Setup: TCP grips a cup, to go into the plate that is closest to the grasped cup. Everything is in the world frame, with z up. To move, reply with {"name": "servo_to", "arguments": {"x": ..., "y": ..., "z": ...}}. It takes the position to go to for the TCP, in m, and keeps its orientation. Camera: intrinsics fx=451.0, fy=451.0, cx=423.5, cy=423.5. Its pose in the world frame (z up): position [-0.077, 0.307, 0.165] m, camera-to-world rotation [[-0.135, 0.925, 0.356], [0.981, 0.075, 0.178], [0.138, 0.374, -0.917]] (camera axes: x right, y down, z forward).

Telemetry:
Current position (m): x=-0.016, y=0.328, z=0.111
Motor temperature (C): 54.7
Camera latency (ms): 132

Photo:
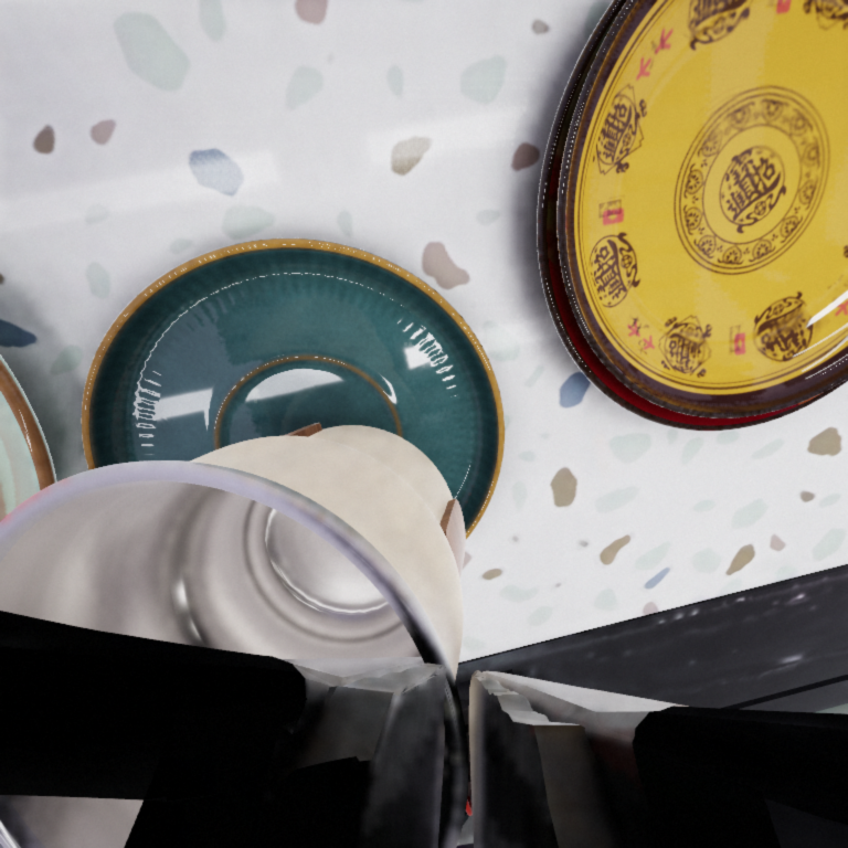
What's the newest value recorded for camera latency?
132 ms
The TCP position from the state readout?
x=-0.016, y=0.328, z=0.111
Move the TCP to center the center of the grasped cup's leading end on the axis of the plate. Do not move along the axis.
{"name": "servo_to", "arguments": {"x": -0.027, "y": 0.310, "z": 0.111}}
